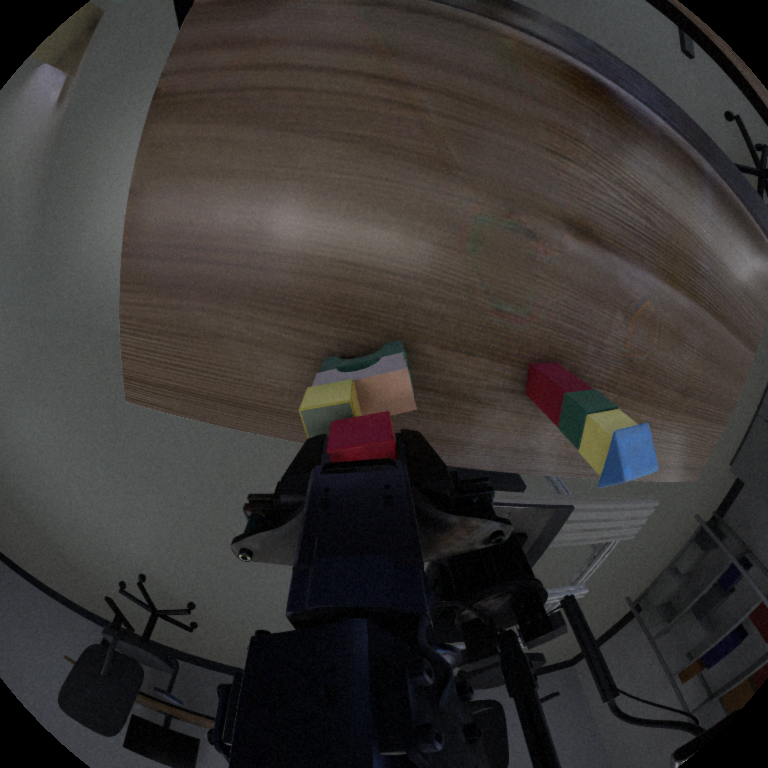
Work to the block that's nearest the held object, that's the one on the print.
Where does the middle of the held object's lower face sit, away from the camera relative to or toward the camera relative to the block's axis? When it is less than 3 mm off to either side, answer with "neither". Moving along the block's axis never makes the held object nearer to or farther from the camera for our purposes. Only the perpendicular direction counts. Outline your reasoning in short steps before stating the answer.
Leading end at (365, 438), block at (331, 429)
Gap along the axis ≈ 5.2 mm
Pushed straight on, it lands at (365, 433)
Its miss has a component of 1.6 px away from the camera
Scale that way ≈ 1.58 px/mm
Offset = 1.6 / 1.58 = 1.0 mm
Final answer: neither
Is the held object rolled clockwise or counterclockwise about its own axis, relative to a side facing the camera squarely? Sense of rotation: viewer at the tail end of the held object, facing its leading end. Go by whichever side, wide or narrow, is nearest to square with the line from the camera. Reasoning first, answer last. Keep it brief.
Across its leading end, its midline runs from (337, 443) to (393, 433)
Square to the camera, that would run from (336, 438) to (394, 438)
So it's rolled about 11° counterclockwise
Final answer: counterclockwise
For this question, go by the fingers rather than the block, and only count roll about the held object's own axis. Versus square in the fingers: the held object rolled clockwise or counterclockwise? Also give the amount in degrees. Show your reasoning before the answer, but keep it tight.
Across its leading end, its midline runs from (337, 443) to (393, 433)
Square in the fingers, that would run from (336, 440) to (394, 436)
So it's rolled about 6° counterclockwise
Final answer: counterclockwise, 6°
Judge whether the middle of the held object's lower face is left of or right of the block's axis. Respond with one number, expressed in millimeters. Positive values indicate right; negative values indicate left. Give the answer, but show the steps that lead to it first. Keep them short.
Leading end at (365, 438), block at (331, 429)
Gap along the axis ≈ 5.2 mm
Pushed straight on, it lands at (365, 433)
Its miss has a component of 34.7 px right
Scale that way ≈ 1.85 px/mm
Offset = 34.7 / 1.85 = 18.8 mm
Final answer: +18.8
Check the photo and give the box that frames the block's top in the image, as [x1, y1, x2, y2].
[297, 399, 363, 455]
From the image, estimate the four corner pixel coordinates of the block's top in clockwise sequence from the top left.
(297, 409), (351, 399), (363, 447), (312, 455)
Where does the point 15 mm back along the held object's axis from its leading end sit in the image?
(365, 454)
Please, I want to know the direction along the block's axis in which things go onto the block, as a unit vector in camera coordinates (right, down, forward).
[-0.05, -0.39, 0.92]
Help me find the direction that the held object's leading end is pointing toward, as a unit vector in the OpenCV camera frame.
[-0.05, -0.36, 0.93]
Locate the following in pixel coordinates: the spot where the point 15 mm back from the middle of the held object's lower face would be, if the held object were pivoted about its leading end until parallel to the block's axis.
(365, 455)
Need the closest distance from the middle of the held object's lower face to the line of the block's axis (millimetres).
18.8 mm
